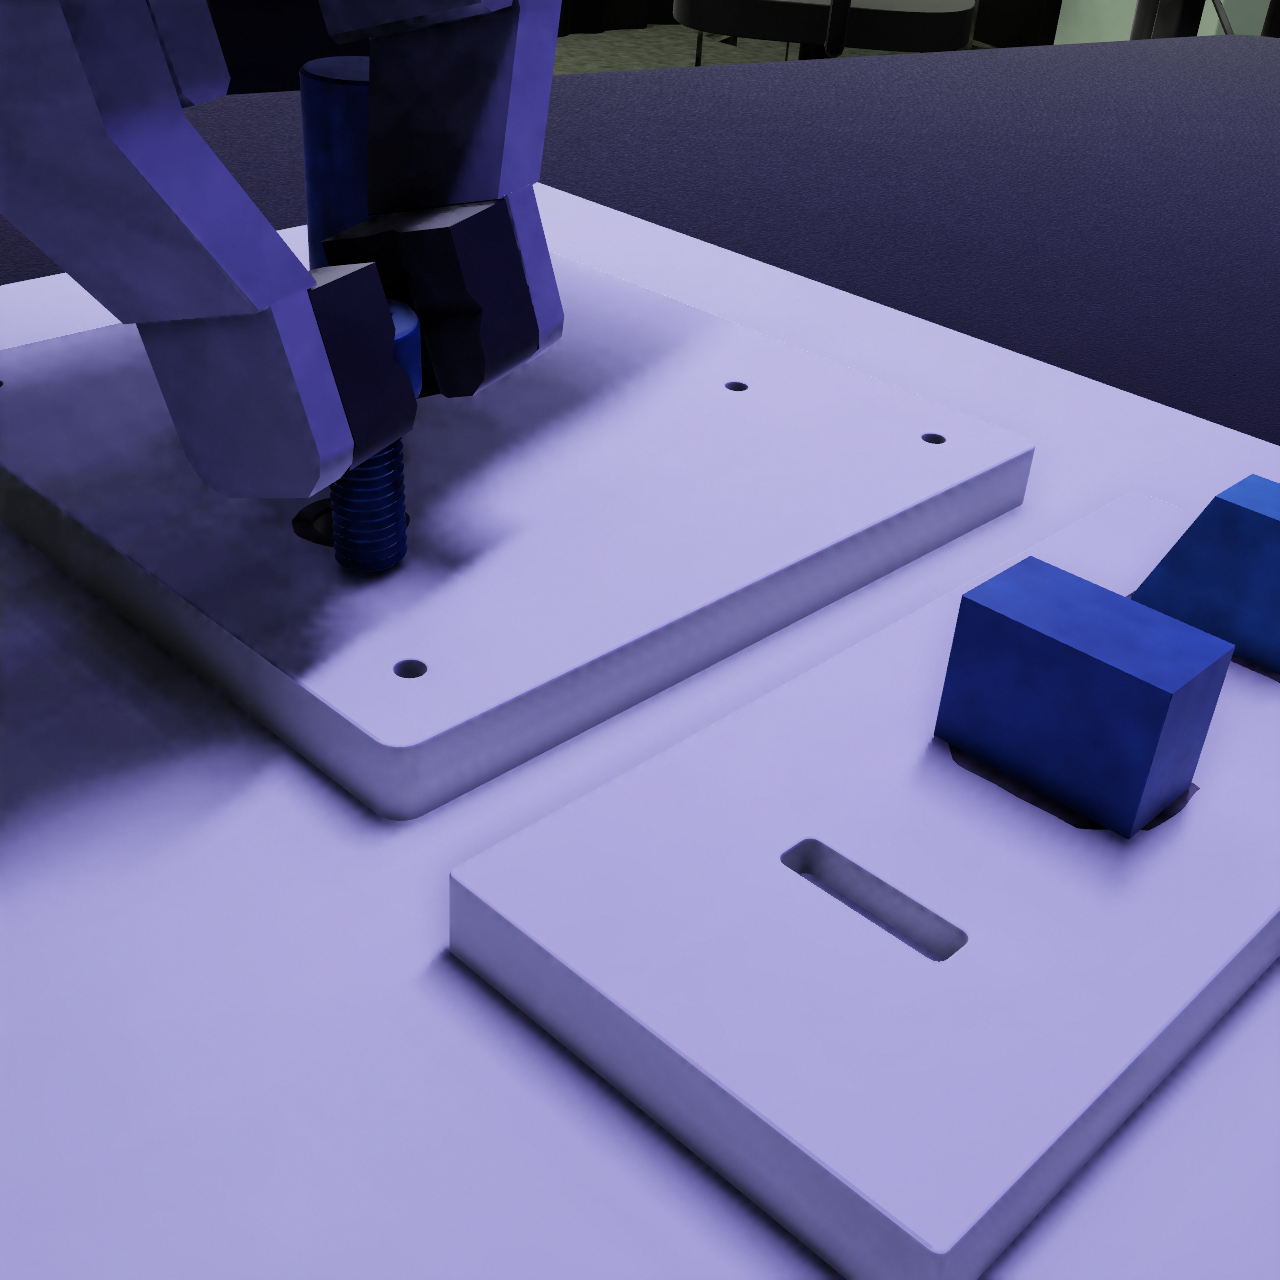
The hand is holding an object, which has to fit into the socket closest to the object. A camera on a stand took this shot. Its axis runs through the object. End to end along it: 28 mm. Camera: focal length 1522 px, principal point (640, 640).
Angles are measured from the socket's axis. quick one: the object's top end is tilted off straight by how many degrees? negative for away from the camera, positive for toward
+3°

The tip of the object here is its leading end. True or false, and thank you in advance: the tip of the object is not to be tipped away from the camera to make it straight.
True

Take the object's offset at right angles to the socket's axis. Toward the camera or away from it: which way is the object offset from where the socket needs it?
Toward

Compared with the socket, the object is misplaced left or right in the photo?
Right

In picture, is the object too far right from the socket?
Yes

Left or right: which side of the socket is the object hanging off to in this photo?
right
